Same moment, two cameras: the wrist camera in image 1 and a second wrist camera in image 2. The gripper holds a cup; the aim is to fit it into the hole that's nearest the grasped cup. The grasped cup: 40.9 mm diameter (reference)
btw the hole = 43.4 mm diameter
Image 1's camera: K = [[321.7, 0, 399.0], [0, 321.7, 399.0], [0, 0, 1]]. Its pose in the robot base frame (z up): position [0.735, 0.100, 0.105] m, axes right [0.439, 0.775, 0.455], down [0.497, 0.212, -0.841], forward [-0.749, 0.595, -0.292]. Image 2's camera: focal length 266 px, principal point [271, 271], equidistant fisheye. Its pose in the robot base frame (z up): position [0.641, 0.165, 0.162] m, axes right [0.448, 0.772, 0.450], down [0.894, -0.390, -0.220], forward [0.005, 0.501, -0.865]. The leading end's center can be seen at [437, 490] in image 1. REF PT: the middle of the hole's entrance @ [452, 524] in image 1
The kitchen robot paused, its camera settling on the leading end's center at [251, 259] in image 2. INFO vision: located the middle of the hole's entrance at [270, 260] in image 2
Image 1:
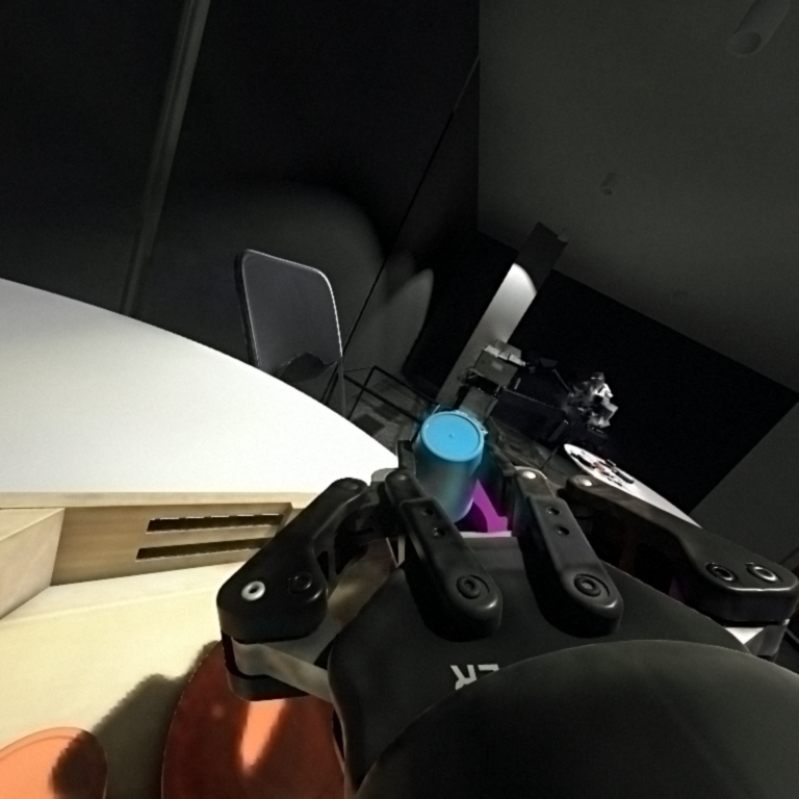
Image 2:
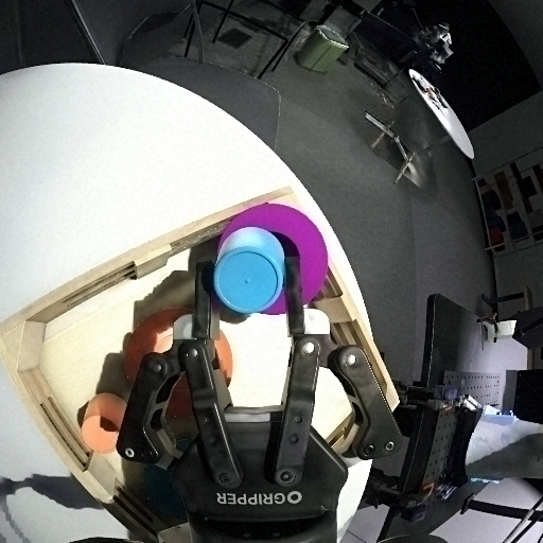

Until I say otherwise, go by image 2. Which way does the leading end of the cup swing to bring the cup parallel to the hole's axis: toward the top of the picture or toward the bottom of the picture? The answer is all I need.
down
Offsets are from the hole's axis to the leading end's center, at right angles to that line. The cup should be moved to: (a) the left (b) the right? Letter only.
b
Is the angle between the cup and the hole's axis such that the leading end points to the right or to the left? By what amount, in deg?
left, 9°
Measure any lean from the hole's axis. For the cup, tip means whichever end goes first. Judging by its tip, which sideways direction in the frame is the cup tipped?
Left
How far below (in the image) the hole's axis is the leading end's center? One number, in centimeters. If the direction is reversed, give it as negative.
-0.47
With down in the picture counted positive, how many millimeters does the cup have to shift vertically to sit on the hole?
4.7 mm
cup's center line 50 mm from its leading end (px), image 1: [450, 438]
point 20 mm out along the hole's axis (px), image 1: [452, 509]
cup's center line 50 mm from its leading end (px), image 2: [247, 279]
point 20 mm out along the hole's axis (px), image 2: [267, 264]
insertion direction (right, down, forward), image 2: [0.12, -0.16, 0.98]
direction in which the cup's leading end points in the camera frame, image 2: [-0.04, -0.22, 0.98]
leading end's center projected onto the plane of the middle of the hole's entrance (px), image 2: [260, 254]
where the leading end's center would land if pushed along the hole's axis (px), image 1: [439, 518]
